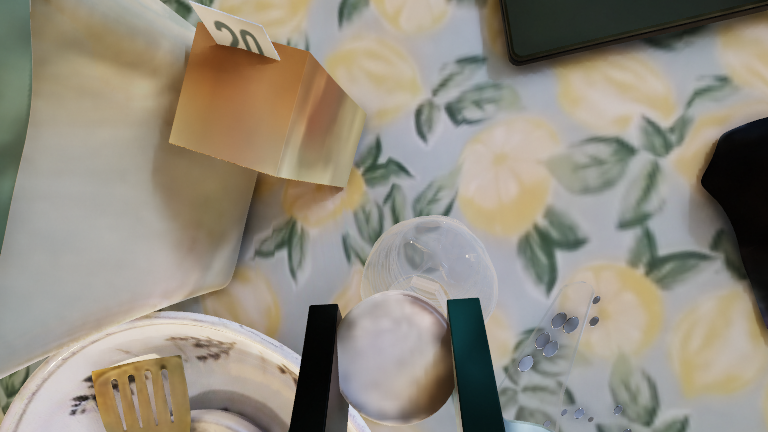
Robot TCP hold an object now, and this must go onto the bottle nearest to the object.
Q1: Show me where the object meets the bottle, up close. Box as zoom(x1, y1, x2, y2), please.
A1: zoom(320, 230, 510, 420)
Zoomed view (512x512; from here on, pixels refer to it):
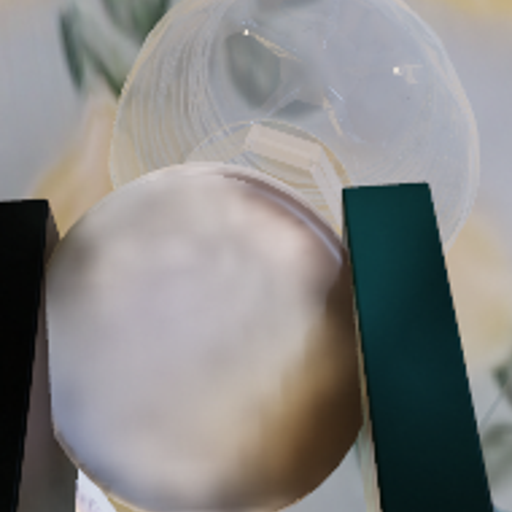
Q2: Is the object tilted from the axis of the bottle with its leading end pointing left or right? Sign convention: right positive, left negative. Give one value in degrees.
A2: -1
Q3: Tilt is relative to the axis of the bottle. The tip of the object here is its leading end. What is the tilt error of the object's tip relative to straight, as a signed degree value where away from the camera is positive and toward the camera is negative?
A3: +9°
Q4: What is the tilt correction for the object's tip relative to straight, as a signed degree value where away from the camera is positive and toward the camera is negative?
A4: -9°
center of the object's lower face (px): (210, 315)
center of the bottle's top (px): (256, 235)
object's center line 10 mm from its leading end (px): (203, 338)
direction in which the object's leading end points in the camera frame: [0.09, 0.12, 0.99]
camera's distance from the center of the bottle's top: 13.4 cm
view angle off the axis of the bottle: 16°
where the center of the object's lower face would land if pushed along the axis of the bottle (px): (242, 231)
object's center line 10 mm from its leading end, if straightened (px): (194, 356)
